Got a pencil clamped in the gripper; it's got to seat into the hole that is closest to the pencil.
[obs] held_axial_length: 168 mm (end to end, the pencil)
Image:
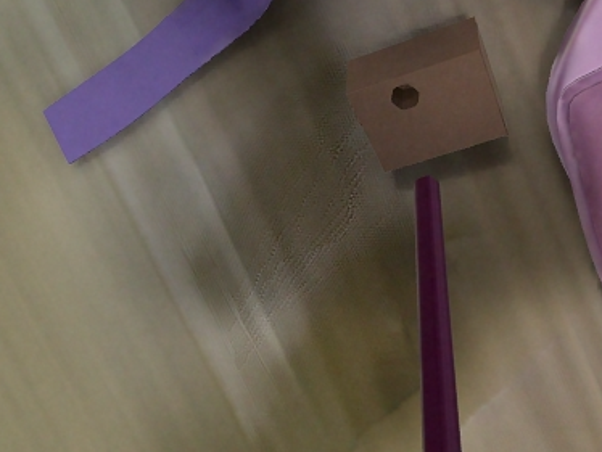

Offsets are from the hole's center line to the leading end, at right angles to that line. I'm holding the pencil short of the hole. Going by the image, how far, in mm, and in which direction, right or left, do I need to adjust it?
5.9 mm, left
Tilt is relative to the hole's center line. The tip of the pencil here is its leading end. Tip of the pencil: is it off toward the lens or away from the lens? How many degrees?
Away from the lens, 4°
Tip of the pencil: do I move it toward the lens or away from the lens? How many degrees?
Toward the lens, 4°
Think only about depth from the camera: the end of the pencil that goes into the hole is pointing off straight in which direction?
Away from the camera
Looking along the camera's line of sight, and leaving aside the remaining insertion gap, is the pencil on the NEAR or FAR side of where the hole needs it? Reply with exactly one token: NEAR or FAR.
FAR
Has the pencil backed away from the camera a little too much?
Yes
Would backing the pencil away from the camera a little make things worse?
Yes
